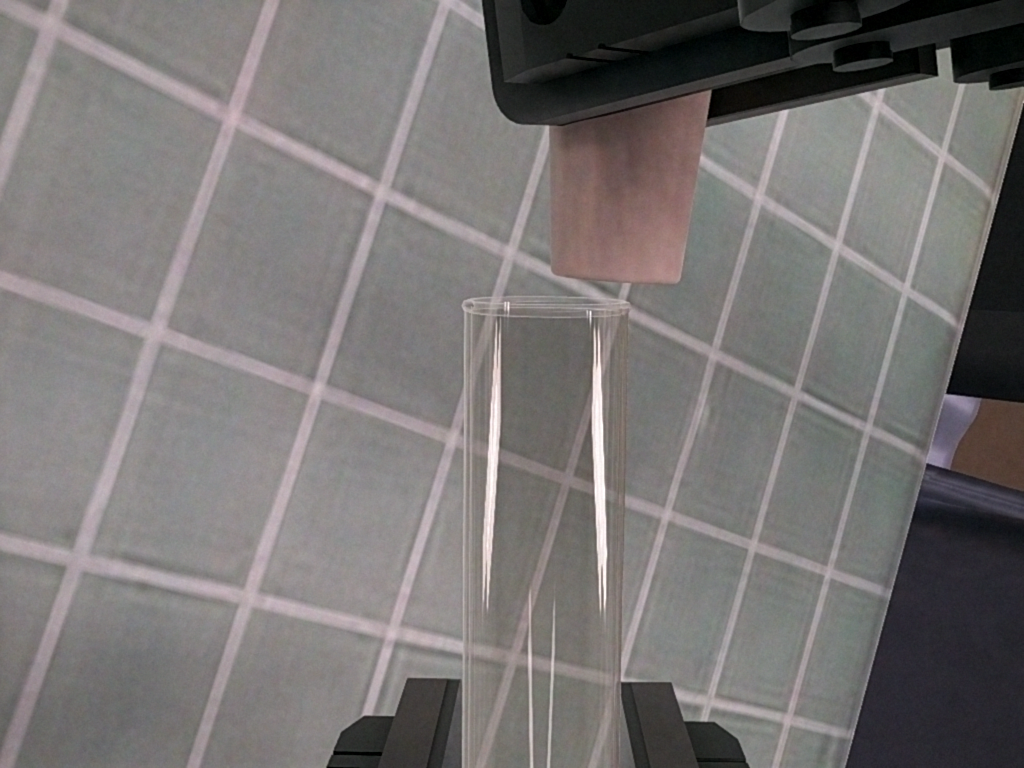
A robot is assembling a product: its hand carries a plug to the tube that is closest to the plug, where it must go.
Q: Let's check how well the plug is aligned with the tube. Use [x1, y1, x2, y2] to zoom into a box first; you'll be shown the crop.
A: [340, 0, 850, 510]
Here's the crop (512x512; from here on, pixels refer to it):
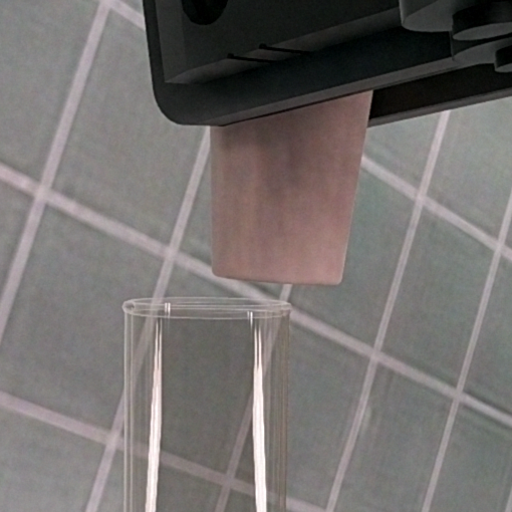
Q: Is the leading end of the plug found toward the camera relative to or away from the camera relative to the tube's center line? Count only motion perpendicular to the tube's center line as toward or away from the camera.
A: away
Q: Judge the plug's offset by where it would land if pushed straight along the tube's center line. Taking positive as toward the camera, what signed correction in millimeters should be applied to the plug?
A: +5.2 mm
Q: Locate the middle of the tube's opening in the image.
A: (207, 302)
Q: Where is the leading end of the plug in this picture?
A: (276, 280)
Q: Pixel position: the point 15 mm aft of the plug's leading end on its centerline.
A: (285, 152)
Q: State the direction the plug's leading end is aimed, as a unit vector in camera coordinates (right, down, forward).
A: [-0.06, 0.99, 0.14]
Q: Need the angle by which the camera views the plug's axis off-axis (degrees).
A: 87°
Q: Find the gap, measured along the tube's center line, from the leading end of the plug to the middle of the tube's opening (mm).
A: 2.4 mm
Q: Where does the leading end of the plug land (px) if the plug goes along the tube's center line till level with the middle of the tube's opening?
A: (275, 300)
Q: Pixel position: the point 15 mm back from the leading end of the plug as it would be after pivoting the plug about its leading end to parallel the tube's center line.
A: (278, 152)
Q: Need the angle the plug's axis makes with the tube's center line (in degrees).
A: 3°
